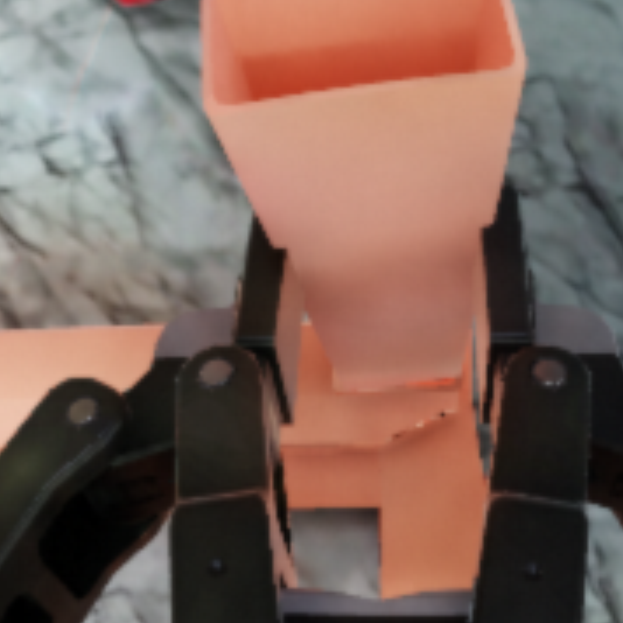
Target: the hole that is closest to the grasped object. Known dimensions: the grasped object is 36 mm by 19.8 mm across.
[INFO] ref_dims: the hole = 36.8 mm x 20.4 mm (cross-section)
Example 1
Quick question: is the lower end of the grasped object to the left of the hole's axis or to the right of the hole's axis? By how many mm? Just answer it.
Right, 0.2 mm
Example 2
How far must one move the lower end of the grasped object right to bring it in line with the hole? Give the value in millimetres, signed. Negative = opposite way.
-0.2
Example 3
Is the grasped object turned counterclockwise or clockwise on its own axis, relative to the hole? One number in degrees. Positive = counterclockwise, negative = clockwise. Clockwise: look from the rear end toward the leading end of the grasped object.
+7
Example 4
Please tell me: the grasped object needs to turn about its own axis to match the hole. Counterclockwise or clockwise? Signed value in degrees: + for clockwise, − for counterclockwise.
+7
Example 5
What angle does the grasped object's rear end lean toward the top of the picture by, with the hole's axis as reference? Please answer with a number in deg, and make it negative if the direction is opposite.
+14
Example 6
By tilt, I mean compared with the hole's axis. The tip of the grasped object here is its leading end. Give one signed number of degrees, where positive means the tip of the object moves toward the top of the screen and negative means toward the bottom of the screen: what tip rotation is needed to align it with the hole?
14
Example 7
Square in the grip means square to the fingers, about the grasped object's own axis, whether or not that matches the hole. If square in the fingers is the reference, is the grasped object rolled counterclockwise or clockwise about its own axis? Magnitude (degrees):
Counterclockwise, 8°
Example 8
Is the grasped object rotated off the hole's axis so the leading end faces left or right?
Right
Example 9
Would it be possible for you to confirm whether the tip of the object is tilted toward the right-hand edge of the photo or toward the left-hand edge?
It is tilted toward the right-hand edge.
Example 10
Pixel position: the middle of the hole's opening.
(397, 353)
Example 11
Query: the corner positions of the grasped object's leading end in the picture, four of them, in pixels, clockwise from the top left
(336, 329), (453, 313), (462, 376), (343, 392)
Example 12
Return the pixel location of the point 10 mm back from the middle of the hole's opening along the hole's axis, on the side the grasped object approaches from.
(398, 353)
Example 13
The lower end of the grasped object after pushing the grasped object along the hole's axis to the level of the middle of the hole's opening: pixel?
(398, 352)
